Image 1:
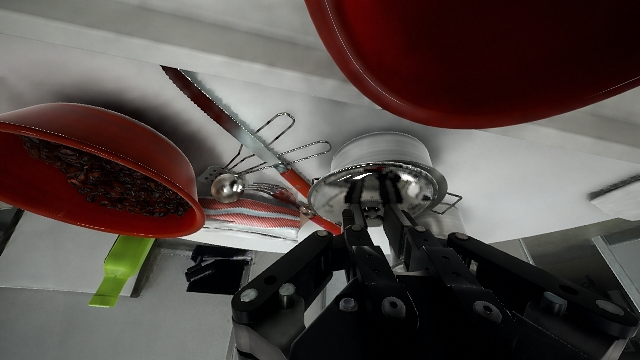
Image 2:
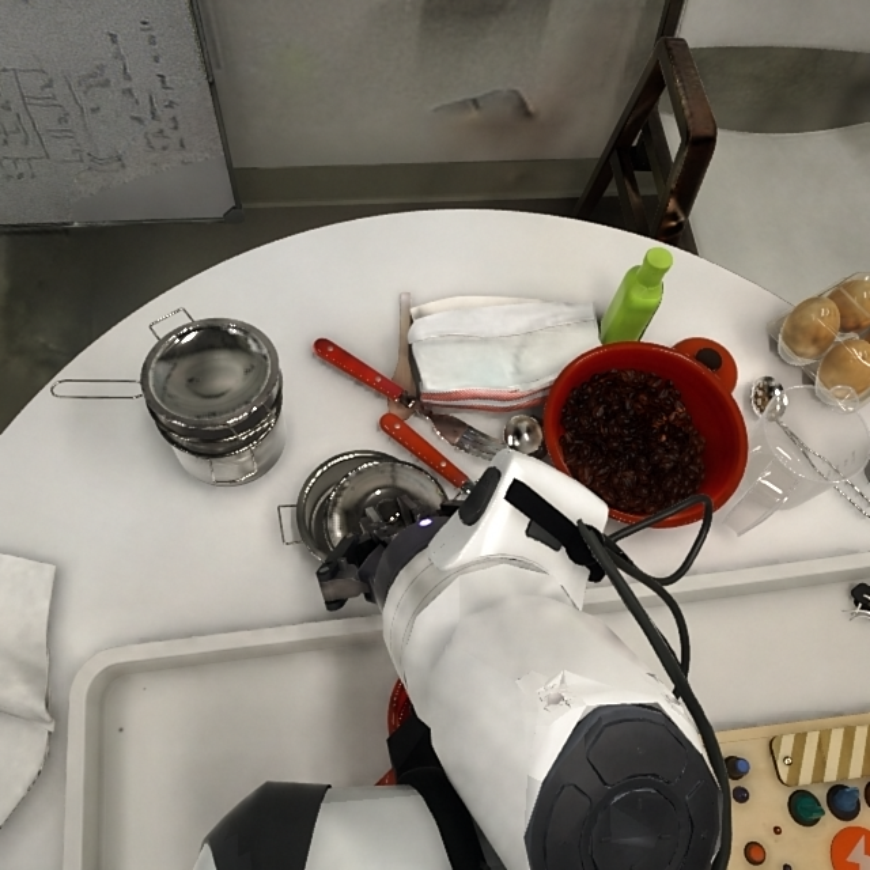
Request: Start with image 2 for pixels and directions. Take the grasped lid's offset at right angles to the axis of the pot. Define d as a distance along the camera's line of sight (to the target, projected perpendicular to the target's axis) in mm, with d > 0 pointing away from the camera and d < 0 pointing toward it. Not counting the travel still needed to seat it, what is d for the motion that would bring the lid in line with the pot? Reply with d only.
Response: 10.6
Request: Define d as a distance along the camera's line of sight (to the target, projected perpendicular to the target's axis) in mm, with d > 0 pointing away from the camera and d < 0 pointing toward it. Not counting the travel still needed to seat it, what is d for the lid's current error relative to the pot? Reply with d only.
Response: -10.6
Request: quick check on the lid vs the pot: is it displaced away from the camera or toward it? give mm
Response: toward the camera, 10.6 mm
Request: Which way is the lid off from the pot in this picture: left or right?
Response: right
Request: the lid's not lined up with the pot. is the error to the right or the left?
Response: to the right
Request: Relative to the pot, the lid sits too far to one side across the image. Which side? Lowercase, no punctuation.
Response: right
